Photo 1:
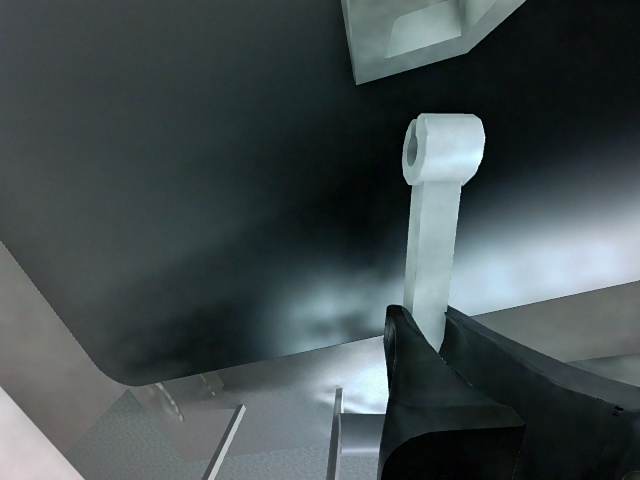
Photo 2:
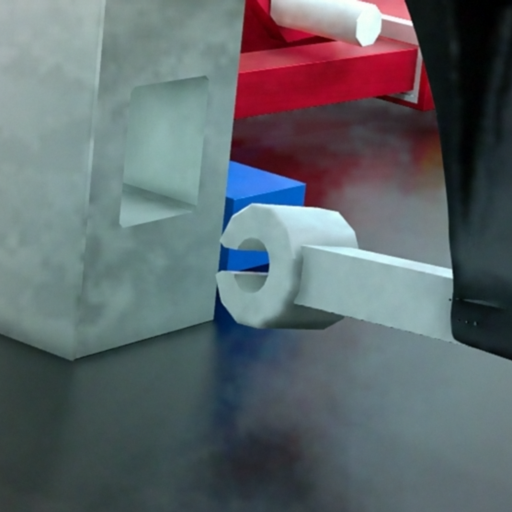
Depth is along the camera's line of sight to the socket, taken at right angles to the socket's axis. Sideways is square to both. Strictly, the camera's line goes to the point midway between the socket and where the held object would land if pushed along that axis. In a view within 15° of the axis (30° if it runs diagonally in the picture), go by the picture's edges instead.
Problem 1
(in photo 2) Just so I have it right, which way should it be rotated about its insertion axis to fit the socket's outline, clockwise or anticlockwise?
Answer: Anticlockwise

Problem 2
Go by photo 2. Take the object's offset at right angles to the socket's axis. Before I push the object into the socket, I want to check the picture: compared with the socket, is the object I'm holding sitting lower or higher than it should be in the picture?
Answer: lower

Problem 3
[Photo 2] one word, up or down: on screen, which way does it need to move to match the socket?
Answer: up

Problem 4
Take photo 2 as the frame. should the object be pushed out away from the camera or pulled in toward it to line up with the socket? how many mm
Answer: pulled in toward the camera, 10.8 mm

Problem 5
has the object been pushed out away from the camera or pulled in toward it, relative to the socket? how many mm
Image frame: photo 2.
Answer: pushed out away from the camera, 10.8 mm

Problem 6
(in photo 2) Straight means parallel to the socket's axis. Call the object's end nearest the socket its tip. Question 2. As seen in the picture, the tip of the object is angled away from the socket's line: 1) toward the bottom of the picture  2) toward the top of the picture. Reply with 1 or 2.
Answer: 1

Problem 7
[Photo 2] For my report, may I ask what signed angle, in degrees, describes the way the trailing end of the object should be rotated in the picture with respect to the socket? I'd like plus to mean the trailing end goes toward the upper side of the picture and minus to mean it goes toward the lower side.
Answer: -3°

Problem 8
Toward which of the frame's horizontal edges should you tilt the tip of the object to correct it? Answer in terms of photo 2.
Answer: Toward the top edge

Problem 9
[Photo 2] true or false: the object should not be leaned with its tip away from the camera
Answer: true

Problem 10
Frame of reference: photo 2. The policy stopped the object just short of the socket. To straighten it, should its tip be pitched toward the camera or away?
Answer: Its tip should be pitched toward the camera.
